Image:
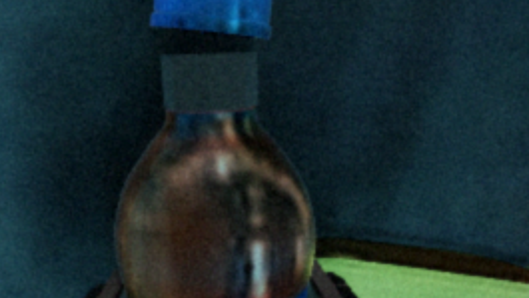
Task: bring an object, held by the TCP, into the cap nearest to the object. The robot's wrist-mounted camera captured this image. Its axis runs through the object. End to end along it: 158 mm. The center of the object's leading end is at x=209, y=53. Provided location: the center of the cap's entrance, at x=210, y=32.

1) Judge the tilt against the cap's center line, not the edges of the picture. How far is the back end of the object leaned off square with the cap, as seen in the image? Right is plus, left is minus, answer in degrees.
7°
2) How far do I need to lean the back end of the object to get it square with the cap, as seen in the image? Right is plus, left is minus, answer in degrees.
-7°
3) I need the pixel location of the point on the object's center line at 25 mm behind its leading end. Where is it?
x=212, y=145
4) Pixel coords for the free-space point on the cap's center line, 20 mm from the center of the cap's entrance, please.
x=204, y=108
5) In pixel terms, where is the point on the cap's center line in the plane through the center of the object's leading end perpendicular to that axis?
x=209, y=53
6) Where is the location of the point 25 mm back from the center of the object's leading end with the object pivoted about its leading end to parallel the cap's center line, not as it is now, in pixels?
x=201, y=144
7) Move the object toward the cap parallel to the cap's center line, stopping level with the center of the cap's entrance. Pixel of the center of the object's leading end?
x=210, y=32
